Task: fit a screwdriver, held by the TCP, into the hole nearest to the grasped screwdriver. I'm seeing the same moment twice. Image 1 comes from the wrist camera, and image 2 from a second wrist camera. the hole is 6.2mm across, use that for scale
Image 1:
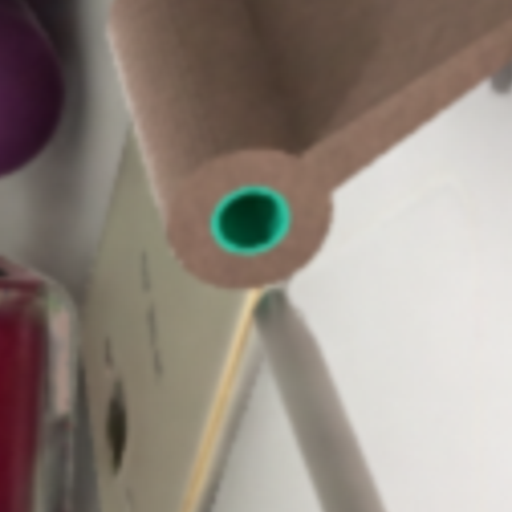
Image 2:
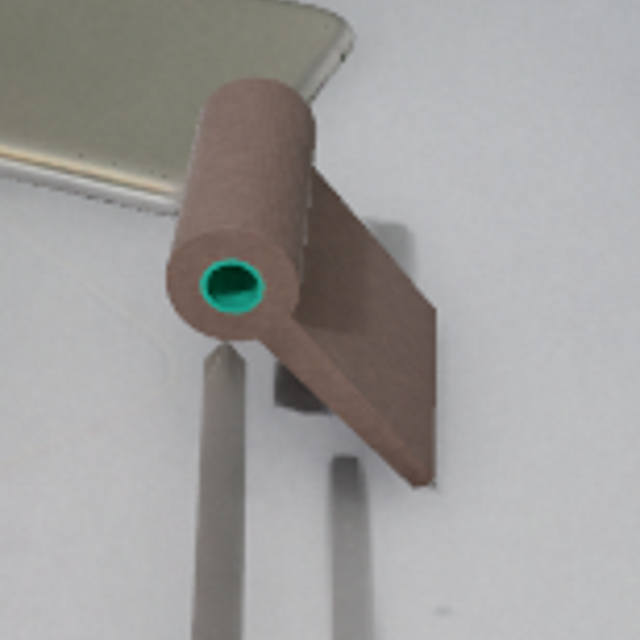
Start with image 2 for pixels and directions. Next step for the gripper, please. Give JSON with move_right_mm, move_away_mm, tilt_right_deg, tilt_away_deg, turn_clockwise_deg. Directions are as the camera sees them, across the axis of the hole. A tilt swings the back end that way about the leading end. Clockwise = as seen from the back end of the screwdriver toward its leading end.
{"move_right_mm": -0.2, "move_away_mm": 0.7, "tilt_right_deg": -5, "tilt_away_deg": 1, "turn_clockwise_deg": 0}
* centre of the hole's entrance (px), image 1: [250, 220]
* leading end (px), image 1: [268, 291]
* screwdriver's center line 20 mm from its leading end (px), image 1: [314, 408]
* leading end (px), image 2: [225, 341]
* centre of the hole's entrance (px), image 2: [232, 286]
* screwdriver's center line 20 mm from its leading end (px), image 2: [222, 451]
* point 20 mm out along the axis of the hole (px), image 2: [215, 387]
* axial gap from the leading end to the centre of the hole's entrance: 12 mm
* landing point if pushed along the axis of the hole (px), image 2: [235, 282]
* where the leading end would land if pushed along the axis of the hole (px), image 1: [244, 217]
